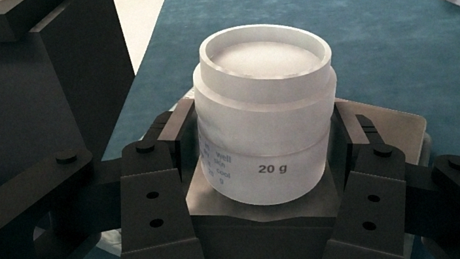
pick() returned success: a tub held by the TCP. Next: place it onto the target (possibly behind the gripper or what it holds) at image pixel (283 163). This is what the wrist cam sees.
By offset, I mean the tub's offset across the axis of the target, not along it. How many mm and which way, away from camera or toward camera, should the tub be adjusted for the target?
5.0 mm away from the camera.
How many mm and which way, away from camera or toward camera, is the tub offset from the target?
5.0 mm toward the camera.
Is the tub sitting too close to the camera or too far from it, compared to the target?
Too close
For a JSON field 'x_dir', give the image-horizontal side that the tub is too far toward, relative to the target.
left
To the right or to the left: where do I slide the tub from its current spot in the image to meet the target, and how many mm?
To the right, 8.2 mm
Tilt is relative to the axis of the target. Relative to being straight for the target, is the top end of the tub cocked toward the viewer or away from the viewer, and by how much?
Away from the viewer, 5°
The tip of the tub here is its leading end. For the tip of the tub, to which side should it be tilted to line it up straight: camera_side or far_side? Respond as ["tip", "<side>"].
["tip", "far_side"]
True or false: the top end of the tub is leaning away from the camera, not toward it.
True
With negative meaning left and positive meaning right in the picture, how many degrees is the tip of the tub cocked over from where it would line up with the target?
-5°
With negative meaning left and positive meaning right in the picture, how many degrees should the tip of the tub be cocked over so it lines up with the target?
5°
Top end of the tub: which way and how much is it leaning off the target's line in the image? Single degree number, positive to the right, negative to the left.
5°
